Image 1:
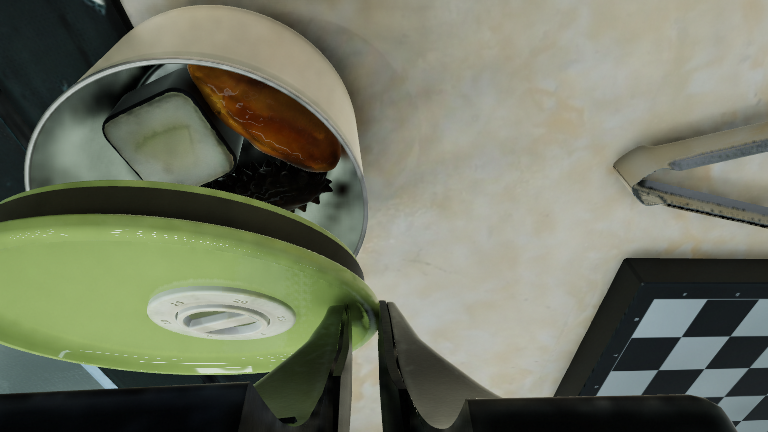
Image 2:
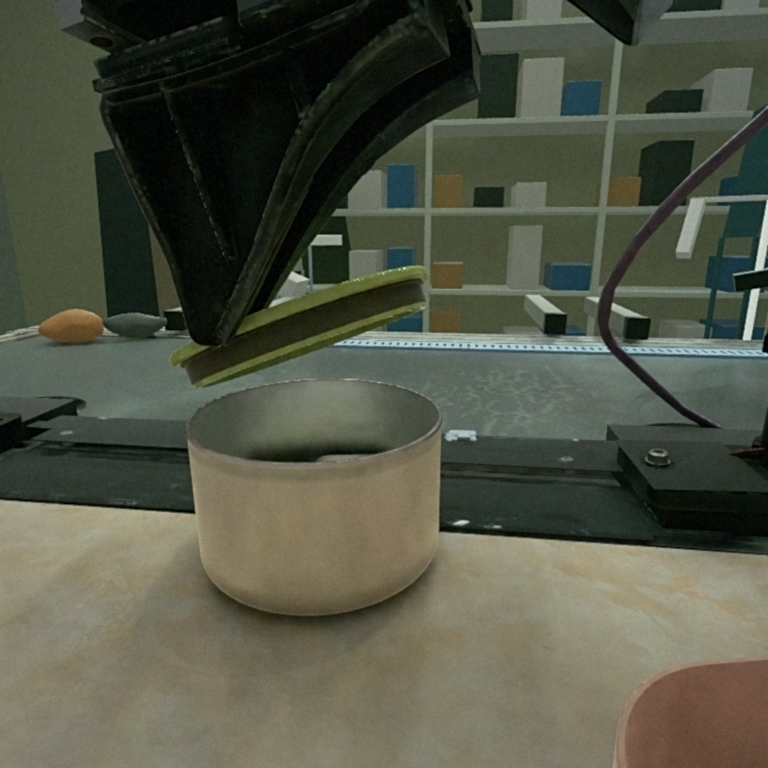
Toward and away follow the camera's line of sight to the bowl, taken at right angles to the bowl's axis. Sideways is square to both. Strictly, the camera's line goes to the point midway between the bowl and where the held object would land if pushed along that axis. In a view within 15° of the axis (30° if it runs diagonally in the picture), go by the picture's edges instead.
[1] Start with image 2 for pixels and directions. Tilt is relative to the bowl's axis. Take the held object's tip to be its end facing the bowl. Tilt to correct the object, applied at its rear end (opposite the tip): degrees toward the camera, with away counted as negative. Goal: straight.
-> 13°
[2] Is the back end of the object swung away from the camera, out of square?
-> Yes
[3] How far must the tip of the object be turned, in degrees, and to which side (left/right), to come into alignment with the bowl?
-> 18 degrees, left
